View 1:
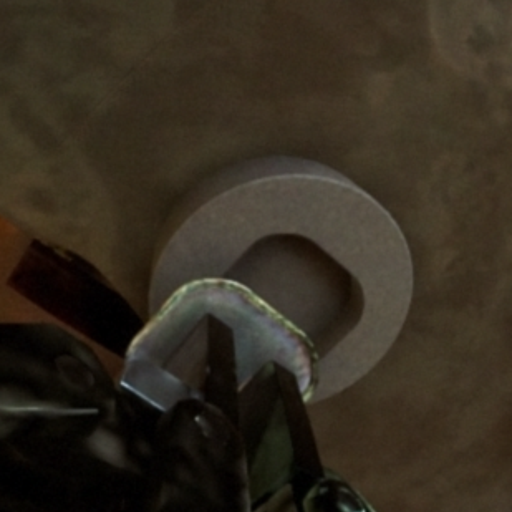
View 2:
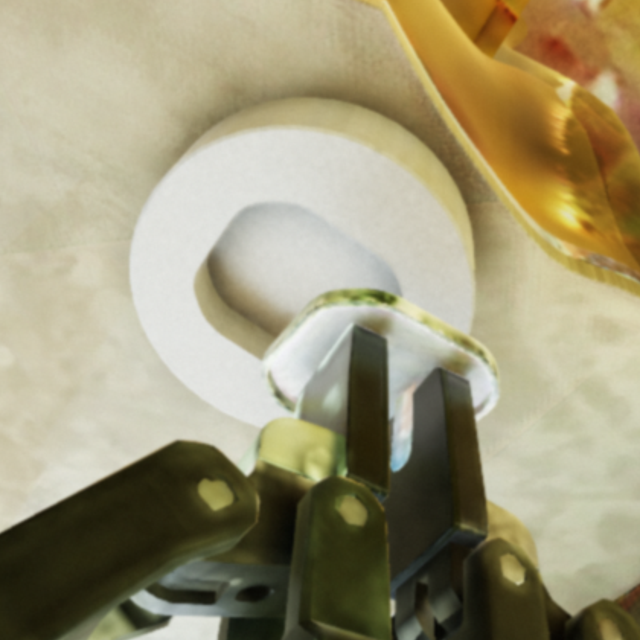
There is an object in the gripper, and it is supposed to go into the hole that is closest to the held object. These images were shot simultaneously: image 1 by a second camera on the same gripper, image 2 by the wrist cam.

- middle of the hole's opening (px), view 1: (287,308)
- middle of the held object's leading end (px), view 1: (222,368)
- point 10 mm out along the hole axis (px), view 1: (295,326)
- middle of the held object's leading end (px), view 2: (381,373)
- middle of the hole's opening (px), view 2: (296,297)
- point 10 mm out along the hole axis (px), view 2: (288,320)
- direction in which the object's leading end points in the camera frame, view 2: [0.10, -0.63, 0.77]
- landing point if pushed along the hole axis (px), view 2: (391,298)
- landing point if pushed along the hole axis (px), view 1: (213,307)

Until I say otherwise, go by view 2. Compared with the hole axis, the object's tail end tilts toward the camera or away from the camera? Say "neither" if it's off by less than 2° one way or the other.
away

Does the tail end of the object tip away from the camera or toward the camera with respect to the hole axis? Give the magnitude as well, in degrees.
12.7° away

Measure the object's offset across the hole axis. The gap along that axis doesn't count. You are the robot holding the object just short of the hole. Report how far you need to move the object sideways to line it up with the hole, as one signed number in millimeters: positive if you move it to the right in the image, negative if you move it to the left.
-20 mm

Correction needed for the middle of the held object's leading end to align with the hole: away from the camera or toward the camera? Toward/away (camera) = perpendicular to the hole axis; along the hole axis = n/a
away

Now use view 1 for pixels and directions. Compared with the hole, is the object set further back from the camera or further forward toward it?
Further forward

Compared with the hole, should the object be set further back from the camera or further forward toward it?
Further back
